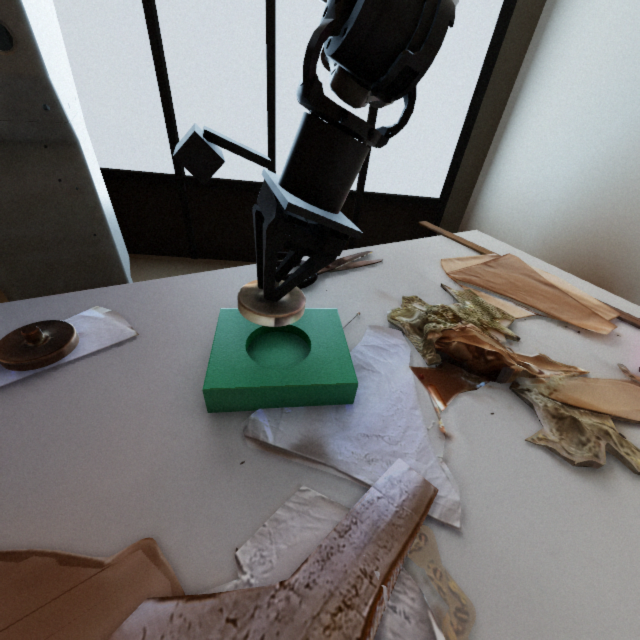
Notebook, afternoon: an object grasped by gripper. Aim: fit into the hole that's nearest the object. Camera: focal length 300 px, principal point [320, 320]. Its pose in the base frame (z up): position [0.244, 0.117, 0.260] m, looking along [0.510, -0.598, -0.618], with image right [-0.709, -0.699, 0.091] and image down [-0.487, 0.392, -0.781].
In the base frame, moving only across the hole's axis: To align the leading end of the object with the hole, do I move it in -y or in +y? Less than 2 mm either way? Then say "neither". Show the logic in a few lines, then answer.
Move right ≈ 7.5 mm, along [-0.63, -0.78, 0.00]
Move away from the camera ≈ -17.7 mm, along [0.78, -0.63, 0.00]
y: 7.5 × -0.78 + -17.7 × -0.63 = 5.3 mm
=> +y
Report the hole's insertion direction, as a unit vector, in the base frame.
[0.00, 0.00, -1.00]
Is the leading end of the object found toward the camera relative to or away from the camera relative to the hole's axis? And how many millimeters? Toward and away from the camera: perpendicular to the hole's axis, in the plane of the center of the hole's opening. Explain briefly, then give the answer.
Lower end at [271, 306], hole at [278, 343]
Gap along the axis ≈ 37.0 mm
Pushed straight in, it lands at [272, 333]
Its miss has a component of 10.8 px away from the camera
Scale that way ≈ 0.61 px/mm
Offset = 10.8 / 0.61 = 17.7 mm
=> away, 17.7 mm
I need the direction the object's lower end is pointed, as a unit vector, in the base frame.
[0.04, 0.05, -1.00]
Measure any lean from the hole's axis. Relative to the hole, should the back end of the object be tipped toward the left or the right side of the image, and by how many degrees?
Toward the left side, 4 degrees
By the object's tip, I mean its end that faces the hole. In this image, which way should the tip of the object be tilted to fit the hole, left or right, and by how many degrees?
Right, 4 degrees
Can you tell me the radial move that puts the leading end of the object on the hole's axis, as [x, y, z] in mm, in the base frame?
[-18.5, 5.3, 0.0]
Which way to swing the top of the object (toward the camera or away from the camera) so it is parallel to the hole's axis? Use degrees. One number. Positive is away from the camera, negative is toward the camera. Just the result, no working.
0
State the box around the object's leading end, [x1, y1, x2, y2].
[237, 288, 304, 327]
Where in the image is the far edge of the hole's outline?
[278, 323]
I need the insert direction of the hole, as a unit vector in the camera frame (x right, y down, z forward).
[-0.09, 0.78, 0.62]
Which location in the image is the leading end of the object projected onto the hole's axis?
[279, 316]
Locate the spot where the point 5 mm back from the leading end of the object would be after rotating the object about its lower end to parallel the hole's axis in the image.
[271, 302]
